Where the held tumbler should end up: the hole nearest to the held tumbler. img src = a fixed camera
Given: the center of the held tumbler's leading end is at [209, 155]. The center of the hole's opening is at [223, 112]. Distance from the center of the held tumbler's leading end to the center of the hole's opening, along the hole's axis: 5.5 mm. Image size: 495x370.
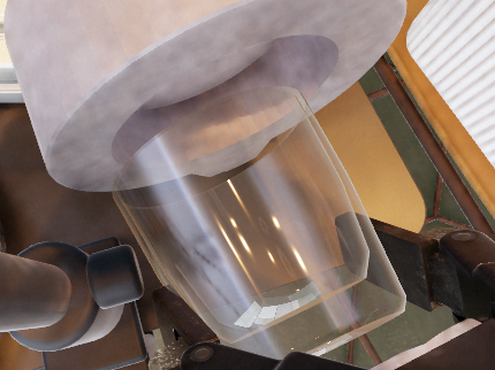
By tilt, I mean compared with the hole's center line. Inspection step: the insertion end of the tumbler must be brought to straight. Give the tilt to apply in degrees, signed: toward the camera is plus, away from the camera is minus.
5°
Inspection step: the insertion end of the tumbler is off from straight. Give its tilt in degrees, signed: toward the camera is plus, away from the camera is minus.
-5°
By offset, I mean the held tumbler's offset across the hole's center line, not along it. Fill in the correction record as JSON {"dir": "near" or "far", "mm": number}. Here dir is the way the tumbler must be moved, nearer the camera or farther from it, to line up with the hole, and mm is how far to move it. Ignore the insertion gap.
{"dir": "near", "mm": 20.5}
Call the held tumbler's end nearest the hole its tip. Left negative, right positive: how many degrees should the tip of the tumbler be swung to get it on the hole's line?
4°
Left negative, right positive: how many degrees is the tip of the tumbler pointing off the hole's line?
-4°
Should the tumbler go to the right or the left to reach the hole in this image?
The right
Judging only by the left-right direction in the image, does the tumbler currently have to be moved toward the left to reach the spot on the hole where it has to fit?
No
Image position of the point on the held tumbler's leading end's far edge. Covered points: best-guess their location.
[226, 182]
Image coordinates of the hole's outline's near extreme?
[205, 64]
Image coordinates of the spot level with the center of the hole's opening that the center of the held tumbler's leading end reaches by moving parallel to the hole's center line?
[203, 142]
